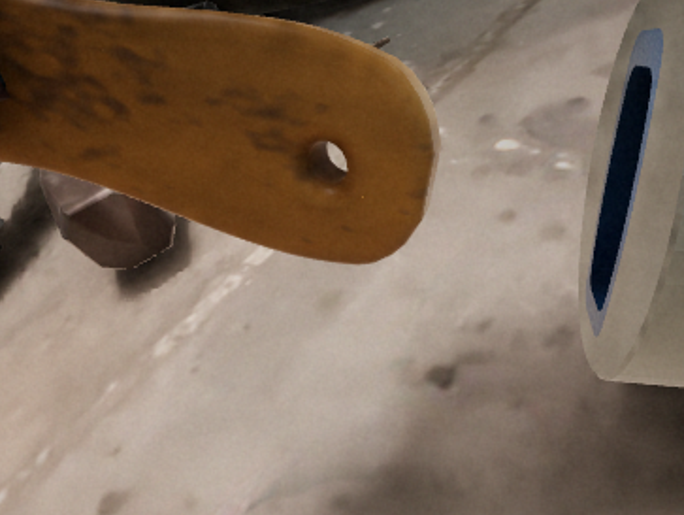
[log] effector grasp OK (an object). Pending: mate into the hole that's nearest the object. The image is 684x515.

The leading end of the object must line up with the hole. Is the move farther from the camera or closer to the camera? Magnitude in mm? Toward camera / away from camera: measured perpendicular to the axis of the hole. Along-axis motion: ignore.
farther, 0.1 mm
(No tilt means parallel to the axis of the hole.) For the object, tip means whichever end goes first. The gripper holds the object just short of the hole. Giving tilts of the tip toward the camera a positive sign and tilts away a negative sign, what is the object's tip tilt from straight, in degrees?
-3°
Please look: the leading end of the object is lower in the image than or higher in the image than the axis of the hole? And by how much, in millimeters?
higher, 0.2 mm
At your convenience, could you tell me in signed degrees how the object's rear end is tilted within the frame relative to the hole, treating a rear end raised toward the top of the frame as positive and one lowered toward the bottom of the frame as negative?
+10°
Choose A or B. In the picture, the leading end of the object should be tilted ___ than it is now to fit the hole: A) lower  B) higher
B
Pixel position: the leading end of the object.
(432, 182)
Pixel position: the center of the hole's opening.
(615, 196)
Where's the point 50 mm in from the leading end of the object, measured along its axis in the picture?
(144, 106)
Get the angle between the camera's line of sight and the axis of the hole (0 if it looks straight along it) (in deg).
77°
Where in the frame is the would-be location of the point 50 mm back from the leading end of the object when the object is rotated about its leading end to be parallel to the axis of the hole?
(156, 162)
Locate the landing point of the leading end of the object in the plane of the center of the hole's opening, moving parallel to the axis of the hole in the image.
(615, 195)
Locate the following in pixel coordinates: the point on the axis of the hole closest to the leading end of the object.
(432, 183)
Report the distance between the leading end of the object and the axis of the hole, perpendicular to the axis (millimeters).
0.2 mm
